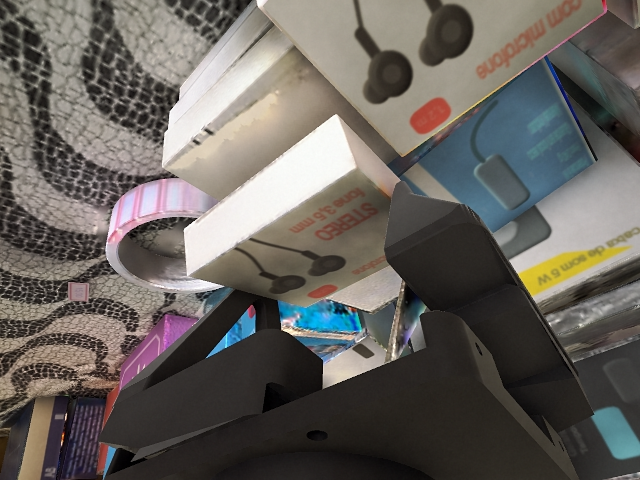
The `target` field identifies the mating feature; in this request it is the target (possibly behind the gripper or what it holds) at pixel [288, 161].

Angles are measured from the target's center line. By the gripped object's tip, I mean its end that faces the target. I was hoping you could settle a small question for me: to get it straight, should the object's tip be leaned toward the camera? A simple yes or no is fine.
No

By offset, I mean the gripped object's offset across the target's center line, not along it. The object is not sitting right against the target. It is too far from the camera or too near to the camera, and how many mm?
Too far from the camera, by 14.7 mm.

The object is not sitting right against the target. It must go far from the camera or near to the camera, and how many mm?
Near to the camera, by 14.7 mm.

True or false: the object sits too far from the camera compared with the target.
True

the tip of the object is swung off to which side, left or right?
left

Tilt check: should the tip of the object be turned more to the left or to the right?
right

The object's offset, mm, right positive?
4.6 mm

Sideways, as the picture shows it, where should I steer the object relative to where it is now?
Further left
